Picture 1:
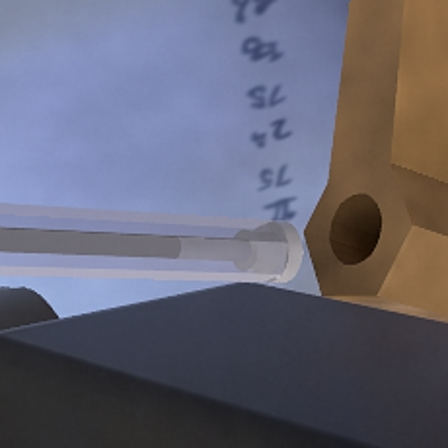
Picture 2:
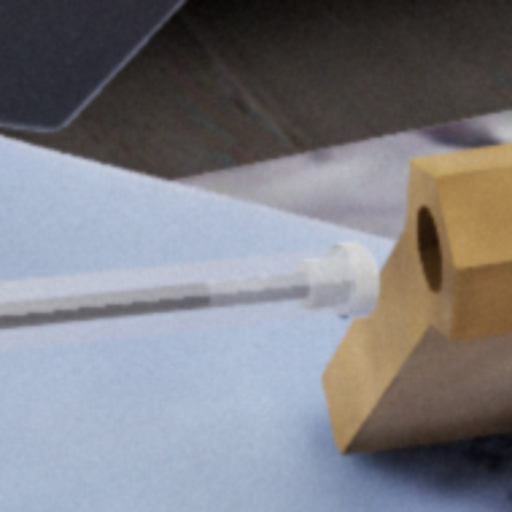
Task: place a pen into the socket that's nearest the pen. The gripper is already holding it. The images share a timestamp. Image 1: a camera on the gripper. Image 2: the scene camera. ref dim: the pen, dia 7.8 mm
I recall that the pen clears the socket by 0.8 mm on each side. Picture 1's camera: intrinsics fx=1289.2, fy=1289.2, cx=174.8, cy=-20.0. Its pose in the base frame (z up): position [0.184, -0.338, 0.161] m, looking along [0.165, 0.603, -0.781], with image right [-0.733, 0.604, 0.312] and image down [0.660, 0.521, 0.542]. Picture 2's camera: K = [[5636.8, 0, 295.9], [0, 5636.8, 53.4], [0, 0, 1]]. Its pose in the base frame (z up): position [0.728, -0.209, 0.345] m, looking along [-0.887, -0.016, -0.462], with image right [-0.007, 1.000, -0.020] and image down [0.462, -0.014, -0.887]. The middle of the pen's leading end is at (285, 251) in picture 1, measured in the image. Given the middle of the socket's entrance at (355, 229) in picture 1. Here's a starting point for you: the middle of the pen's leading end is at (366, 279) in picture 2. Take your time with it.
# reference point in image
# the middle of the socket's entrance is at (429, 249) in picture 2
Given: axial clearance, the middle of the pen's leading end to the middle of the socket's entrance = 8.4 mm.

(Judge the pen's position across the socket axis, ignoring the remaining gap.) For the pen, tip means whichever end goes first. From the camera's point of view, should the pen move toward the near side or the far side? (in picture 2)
Toward the far side.

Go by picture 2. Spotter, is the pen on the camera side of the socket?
Yes

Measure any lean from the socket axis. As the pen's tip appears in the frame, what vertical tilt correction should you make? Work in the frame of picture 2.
Tip tilted up

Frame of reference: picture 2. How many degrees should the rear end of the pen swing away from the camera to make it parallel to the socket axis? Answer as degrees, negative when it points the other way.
+10

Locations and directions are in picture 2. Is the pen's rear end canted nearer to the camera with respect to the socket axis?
Yes

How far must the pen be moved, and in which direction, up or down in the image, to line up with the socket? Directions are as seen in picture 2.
2.1 mm up

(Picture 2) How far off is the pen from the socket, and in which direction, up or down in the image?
2.1 mm down
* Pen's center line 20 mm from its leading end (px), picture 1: (161, 246)
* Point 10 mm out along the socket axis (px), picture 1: (299, 211)
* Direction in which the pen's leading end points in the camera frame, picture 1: [0.79, 0.16, 0.59]
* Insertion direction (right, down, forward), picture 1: [0.78, 0.33, 0.54]
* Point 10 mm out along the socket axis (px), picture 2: (337, 263)
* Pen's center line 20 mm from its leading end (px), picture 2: (187, 297)
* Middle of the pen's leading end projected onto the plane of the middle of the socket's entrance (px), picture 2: (445, 267)
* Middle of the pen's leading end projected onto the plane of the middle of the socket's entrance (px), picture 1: (332, 265)

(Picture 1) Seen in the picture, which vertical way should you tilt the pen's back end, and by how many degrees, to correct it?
Up, 10°

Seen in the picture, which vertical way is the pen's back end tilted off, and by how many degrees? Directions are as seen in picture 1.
Down, 10°
